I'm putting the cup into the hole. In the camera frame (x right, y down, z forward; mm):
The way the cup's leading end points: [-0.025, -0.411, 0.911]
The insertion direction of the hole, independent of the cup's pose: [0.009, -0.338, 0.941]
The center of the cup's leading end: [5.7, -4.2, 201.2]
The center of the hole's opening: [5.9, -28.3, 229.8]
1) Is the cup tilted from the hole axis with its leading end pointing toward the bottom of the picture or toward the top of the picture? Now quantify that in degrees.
up, 4 degrees

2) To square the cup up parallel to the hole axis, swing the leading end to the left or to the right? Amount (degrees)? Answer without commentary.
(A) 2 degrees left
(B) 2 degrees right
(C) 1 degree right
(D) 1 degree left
B

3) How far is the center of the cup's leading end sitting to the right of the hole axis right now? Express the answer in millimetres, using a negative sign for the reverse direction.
0.2

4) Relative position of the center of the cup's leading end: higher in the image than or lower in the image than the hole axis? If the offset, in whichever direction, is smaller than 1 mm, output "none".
lower
